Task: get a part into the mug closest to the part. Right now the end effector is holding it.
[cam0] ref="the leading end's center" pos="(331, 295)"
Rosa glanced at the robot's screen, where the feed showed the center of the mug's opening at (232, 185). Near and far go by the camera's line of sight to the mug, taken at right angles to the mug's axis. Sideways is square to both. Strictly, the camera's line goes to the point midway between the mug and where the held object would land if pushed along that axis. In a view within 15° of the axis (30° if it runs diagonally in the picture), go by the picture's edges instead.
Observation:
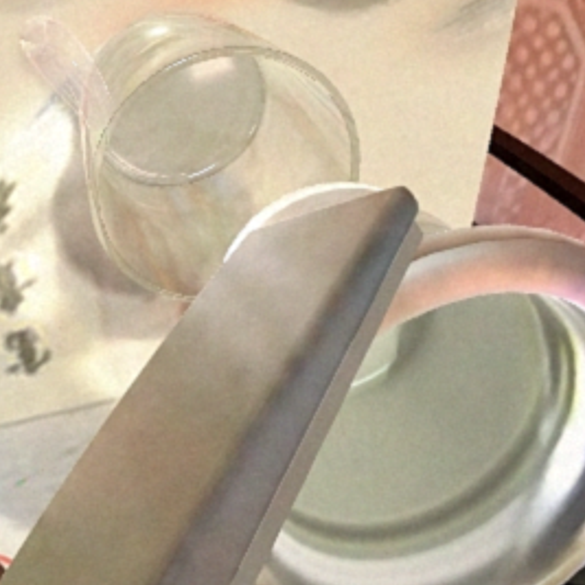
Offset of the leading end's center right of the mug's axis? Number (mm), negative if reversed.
4.4
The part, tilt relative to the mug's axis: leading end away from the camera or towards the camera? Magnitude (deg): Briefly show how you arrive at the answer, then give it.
Leading end at (331, 295)
50 mm back along its center line: (413, 413)
If it were straight, that would be at (442, 449)
The difference has a component of 37.9 px towards the camera
At about 3.07 px/mm, that's 37.9 / 3.07 = 12.3 mm
Its rear end leans asin(12.3 / 50) = 14° that way, so its leading end points away from the camera
Final answer: 14 deg away
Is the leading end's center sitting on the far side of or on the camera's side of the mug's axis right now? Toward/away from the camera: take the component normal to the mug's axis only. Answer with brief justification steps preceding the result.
Leading end at (331, 295), mug at (232, 185)
Gap along the axis ≈ 36.1 mm
Pushed straight in, it lands at (280, 224)
Its miss has a component of 59.4 px away from the camera
Scale that way ≈ 3.16 px/mm
Offset = 59.4 / 3.16 = 18.8 mm
Final answer: far side
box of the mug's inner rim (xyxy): [98, 55, 352, 296]
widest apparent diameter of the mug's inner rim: 266 px
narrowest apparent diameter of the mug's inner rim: 227 px
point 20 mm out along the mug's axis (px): (255, 220)
